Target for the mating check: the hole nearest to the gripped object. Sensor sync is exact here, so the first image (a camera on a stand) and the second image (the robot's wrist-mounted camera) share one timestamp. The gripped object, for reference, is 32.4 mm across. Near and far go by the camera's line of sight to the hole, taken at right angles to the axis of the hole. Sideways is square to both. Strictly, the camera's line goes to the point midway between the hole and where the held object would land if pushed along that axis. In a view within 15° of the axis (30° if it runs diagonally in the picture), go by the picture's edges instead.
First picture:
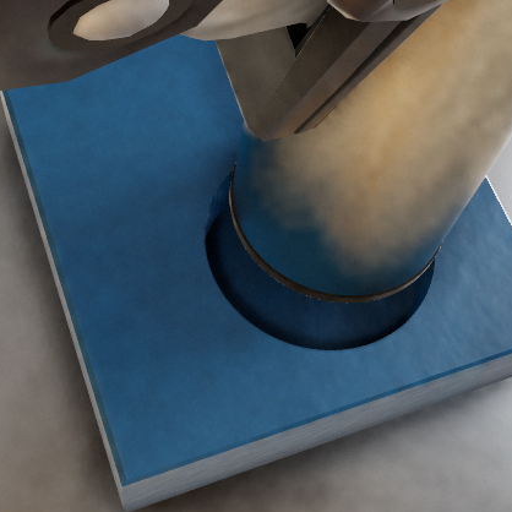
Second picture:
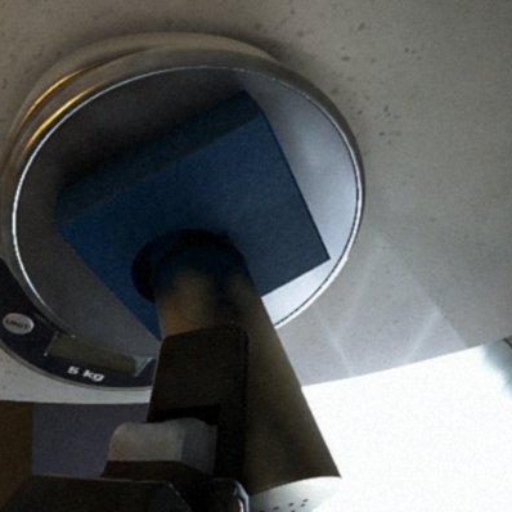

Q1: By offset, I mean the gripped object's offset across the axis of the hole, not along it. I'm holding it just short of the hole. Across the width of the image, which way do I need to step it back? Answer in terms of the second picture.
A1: To the left.
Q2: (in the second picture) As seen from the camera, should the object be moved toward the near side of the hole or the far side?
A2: near
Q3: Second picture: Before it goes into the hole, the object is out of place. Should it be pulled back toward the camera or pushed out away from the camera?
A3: Pulled back
